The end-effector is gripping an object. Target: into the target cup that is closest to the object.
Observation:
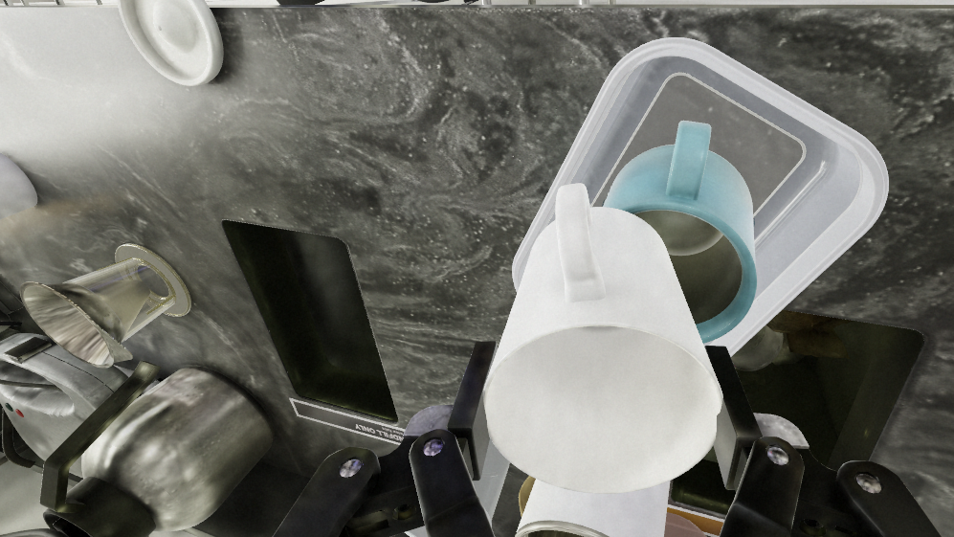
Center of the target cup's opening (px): (663, 281)
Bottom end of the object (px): (598, 270)
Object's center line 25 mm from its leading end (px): (599, 302)
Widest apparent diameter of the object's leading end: 141 px
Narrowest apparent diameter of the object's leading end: 119 px
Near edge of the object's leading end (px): (613, 207)
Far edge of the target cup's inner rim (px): (643, 337)
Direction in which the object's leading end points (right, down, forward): [0.04, -0.45, 0.89]
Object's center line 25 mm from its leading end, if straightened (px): (584, 303)
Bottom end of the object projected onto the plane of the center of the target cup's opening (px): (602, 260)
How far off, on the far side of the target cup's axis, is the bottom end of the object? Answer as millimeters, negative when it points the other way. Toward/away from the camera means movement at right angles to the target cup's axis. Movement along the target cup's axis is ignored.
-0.9
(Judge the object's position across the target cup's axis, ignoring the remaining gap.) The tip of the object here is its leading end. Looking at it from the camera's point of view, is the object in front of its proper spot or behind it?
front
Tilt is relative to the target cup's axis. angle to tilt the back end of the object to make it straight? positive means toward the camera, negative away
-5°
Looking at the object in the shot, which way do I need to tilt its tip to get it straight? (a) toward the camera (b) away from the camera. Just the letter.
a
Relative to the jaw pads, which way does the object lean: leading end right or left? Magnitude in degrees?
0°
